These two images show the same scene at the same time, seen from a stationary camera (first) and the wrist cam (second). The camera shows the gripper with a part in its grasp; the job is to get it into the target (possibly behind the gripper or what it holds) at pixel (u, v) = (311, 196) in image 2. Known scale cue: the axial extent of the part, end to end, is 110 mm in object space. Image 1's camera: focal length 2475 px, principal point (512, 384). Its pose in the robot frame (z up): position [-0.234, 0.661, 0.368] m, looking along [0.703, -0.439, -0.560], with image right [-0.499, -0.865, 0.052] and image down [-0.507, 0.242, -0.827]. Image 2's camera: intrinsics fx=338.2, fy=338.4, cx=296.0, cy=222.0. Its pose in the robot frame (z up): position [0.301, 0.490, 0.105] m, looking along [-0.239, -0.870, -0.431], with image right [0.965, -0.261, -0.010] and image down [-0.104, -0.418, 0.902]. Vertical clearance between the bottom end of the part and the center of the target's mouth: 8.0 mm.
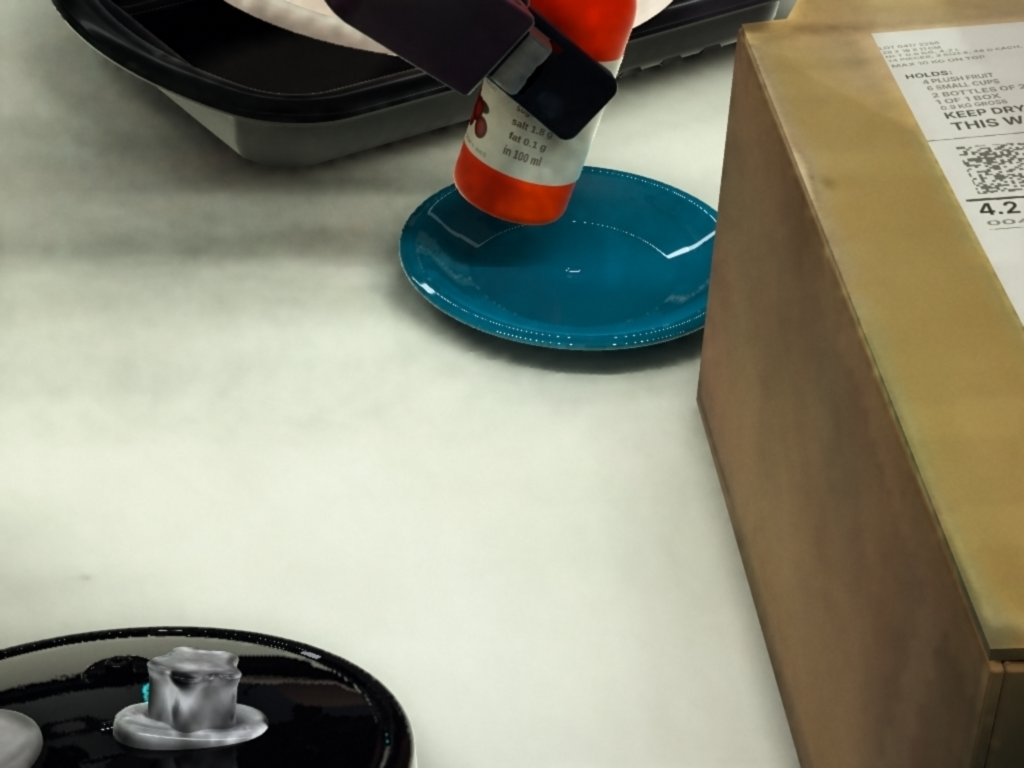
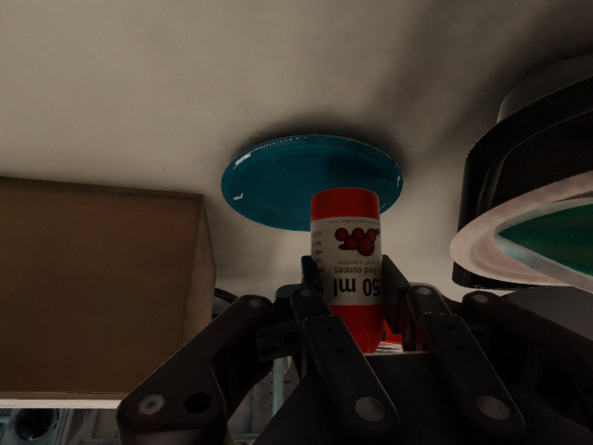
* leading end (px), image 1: (506, 200)
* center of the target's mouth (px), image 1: (574, 248)
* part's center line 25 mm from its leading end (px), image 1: (534, 122)
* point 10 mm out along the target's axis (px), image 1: (576, 217)
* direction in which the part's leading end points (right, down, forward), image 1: [-0.30, 0.83, 0.47]
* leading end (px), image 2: (344, 194)
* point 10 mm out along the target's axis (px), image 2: (311, 212)
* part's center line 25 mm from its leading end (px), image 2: (345, 244)
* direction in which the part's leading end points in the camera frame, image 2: [0.00, -0.98, 0.18]
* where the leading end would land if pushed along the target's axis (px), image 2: (343, 181)
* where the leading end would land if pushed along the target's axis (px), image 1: (505, 224)
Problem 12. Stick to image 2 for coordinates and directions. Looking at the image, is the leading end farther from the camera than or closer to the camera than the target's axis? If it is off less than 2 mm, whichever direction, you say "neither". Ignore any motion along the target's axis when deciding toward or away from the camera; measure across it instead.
closer
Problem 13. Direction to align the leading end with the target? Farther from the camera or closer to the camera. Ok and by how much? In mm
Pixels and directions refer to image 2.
14.3 mm farther
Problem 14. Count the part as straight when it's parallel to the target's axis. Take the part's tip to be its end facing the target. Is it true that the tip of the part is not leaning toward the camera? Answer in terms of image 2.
No
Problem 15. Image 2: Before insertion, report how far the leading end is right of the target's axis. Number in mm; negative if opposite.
17.5
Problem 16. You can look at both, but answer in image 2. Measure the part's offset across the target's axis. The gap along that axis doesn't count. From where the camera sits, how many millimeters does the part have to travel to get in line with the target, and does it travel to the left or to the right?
17.5 mm, to the left
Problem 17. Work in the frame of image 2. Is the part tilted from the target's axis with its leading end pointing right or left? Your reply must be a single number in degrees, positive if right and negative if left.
1
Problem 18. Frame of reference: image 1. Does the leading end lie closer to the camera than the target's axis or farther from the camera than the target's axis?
farther
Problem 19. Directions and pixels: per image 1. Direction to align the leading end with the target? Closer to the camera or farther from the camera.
closer
